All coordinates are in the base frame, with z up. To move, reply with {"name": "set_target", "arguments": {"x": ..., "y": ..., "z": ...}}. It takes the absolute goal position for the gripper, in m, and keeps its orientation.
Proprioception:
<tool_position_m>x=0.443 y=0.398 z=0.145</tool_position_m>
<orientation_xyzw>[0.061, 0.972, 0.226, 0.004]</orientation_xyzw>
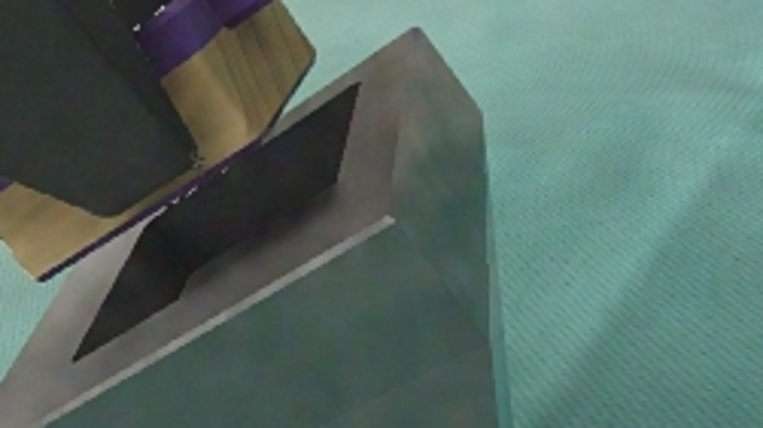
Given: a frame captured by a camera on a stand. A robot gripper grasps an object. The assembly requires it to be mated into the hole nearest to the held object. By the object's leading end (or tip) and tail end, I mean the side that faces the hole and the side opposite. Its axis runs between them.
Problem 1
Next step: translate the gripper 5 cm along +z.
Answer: {"name": "set_target", "arguments": {"x": 0.443, "y": 0.398, "z": 0.195}}
